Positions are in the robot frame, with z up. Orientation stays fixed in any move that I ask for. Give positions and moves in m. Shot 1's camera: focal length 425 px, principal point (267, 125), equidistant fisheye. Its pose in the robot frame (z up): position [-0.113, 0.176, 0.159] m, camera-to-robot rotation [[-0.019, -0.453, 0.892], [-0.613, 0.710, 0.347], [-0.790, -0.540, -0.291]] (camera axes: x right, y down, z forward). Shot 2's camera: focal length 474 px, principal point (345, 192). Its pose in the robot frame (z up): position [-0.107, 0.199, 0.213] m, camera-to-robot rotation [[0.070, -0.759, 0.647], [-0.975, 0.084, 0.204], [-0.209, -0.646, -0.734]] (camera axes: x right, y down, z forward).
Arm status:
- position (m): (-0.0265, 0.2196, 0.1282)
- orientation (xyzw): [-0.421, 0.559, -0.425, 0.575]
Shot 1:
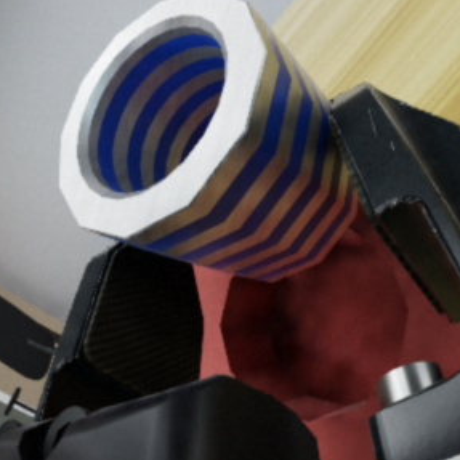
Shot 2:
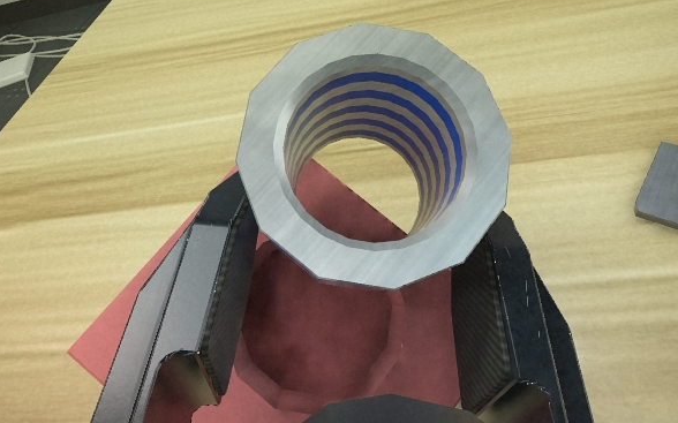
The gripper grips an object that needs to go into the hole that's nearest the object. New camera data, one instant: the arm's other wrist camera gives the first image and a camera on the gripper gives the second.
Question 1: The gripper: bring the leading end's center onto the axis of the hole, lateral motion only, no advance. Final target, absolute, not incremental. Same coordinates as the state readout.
(-0.0544, 0.2311, 0.1164)
